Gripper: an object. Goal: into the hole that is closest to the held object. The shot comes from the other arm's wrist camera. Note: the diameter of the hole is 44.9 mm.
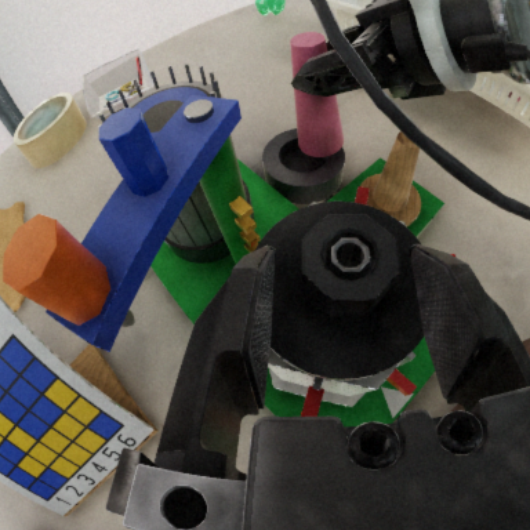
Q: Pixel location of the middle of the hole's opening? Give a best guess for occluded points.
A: (303, 154)

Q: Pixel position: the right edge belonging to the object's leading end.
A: (344, 139)

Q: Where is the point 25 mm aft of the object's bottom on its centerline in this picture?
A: (318, 120)

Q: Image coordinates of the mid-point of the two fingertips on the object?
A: (307, 75)

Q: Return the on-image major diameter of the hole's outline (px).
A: 49

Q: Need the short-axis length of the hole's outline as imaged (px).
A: 35

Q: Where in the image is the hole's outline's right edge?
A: (328, 154)

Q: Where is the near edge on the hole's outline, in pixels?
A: (302, 172)

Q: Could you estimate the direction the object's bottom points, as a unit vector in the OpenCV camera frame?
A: [0.11, 0.46, 0.88]

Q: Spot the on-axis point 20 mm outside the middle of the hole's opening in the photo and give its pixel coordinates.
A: (303, 137)

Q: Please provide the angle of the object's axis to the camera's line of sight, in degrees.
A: 45

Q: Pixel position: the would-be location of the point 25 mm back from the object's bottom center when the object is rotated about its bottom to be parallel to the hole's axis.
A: (322, 119)

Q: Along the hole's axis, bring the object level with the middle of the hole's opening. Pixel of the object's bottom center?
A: (320, 146)

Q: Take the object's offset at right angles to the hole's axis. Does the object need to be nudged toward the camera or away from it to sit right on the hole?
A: Toward it

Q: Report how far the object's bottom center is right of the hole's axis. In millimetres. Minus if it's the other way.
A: 15.8

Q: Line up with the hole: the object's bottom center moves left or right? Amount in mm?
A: 15.8 mm left

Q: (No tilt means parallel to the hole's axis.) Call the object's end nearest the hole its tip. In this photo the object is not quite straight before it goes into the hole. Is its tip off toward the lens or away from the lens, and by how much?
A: Away from the lens, 3°

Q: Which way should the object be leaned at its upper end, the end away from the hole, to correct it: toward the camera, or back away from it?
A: Back away from it

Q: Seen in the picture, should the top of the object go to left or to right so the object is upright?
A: right

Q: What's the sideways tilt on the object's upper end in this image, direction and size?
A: Left, 7°
